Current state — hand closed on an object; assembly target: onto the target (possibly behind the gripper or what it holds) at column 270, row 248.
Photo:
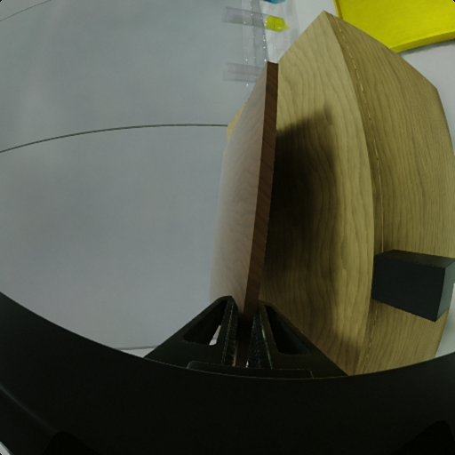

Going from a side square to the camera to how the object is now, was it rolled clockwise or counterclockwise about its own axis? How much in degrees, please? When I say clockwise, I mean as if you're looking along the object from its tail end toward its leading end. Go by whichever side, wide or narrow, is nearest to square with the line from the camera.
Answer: 4° clockwise

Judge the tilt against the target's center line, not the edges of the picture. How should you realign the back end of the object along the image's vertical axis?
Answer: Tilt it down

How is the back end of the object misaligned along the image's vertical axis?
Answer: Tilted up

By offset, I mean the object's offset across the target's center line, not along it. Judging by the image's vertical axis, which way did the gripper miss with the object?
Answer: Up

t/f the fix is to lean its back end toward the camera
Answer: true

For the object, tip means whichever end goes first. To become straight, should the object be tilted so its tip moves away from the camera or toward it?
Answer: It should be tilted so its tip moves away from the camera.

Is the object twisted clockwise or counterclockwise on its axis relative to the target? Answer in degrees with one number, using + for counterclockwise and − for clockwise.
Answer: -1

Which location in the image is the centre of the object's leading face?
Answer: (231, 231)

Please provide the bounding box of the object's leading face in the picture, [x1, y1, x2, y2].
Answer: [213, 63, 278, 404]

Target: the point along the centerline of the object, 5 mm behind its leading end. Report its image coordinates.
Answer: (224, 230)

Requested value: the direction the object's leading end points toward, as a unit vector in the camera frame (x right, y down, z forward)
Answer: [0.99, 0.10, 0.14]

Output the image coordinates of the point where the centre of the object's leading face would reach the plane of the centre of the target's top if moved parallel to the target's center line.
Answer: (269, 227)
